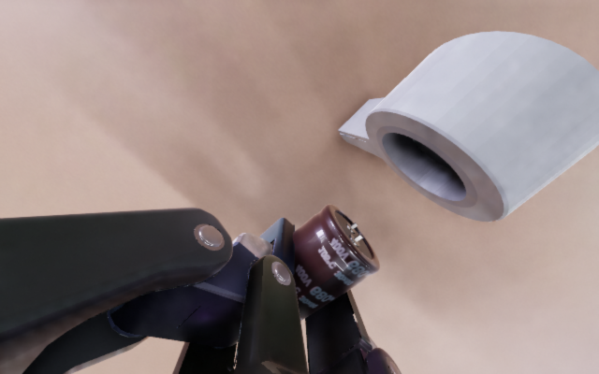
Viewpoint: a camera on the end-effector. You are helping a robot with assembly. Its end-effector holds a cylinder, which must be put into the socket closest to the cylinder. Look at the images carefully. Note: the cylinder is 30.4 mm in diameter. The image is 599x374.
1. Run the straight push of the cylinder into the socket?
No. Swing the cylinder's rear end 4 degrees down in the image and 7 degrees toward the camera, pivoting on its leading end. Shift the cylinder 2.9 mm up in the image and 7.1 mm toward the camera. Then push it straight in.
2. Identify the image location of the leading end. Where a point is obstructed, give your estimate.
[358, 229]
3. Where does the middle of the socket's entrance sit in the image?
[417, 166]
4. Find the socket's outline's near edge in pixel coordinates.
[433, 151]
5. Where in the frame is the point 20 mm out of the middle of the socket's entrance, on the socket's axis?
[372, 206]
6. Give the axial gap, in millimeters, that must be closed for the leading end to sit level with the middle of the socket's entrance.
29.3 mm
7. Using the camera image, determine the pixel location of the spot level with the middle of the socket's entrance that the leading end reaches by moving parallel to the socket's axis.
[419, 177]
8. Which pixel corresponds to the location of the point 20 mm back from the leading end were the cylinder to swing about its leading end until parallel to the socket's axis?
[321, 261]
